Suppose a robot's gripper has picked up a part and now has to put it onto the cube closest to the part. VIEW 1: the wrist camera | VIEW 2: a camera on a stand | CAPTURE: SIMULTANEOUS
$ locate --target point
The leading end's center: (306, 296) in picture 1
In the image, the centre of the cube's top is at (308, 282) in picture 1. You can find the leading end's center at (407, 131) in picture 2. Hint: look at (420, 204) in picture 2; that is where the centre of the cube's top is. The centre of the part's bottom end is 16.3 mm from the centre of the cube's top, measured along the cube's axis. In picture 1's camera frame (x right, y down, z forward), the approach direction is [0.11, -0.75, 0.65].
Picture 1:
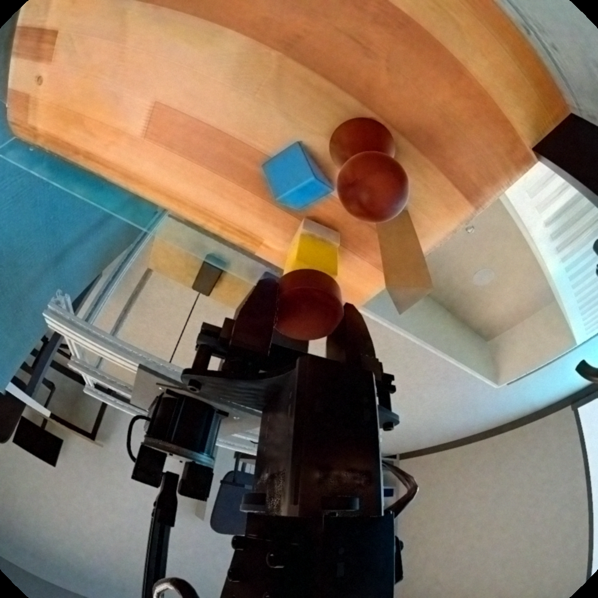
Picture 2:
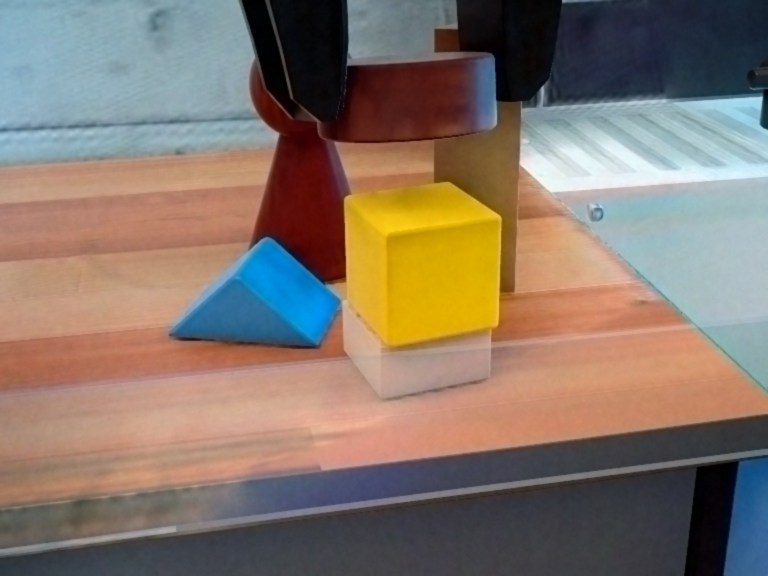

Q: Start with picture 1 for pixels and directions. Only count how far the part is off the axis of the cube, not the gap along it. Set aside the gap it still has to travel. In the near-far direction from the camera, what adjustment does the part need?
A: Move it farther from the camera.
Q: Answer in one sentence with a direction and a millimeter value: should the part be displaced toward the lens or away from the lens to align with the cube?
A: It should be displaced 4.7 mm away from the lens.
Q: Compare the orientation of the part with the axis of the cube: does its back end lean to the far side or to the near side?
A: near side
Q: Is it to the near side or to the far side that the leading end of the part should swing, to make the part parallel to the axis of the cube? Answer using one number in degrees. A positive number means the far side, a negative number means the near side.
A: -8
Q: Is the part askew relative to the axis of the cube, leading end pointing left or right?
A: left
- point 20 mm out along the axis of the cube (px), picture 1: (304, 306)
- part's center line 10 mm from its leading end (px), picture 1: (306, 308)
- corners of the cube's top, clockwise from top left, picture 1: (295, 259), (338, 276), (318, 302), (279, 288)
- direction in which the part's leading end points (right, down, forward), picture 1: [0.04, -0.65, 0.76]
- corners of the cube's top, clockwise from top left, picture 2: (342, 194), (450, 179), (503, 215), (385, 232)
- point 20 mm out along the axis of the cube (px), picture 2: (420, 119)
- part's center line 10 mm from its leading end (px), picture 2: (404, 87)
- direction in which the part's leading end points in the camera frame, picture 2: [0.06, 0.97, 0.25]
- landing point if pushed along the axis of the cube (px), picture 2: (407, 199)
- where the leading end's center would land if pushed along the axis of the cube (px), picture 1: (309, 277)
